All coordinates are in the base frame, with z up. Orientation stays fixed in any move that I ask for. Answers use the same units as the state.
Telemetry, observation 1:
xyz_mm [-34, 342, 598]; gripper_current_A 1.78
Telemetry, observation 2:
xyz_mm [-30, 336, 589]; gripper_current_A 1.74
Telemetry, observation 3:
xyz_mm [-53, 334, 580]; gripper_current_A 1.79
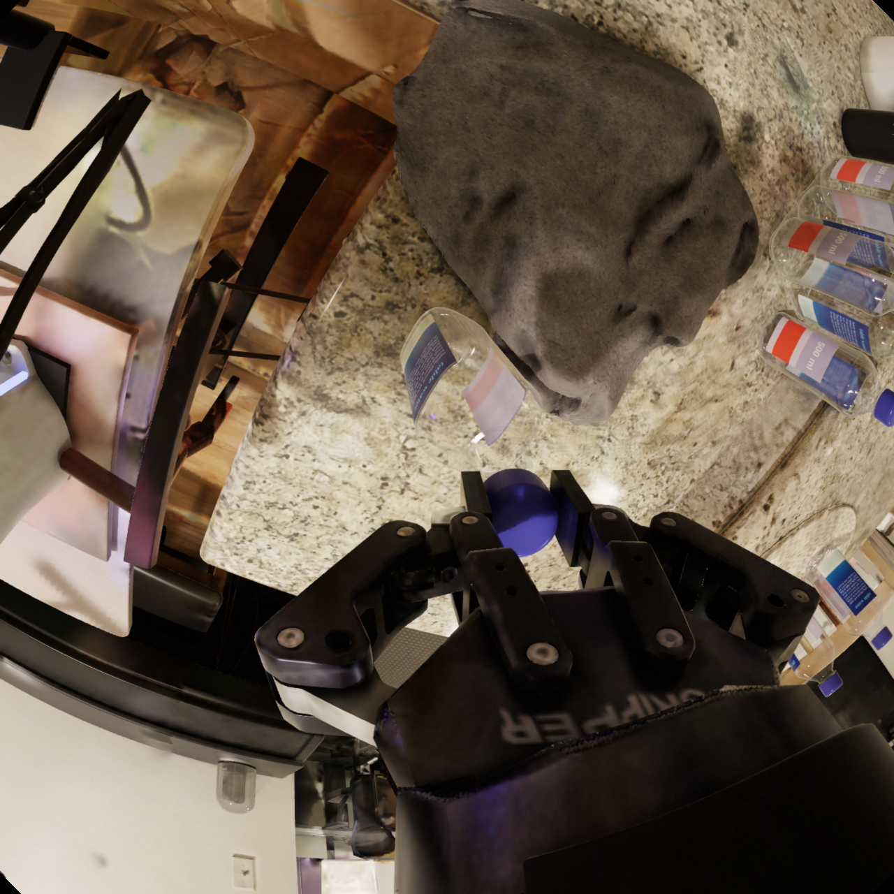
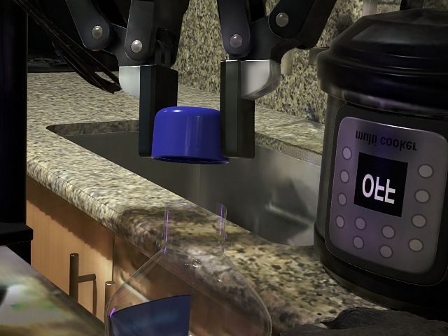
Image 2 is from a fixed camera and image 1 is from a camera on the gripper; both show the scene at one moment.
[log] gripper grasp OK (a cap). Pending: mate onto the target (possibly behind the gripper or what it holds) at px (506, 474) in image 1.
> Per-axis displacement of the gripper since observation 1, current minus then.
[-19, -8, -18]

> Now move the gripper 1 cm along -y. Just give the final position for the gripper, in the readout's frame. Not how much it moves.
[-53, 324, 580]

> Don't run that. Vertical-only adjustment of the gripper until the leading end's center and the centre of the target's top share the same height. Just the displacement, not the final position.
[0, 0, -19]
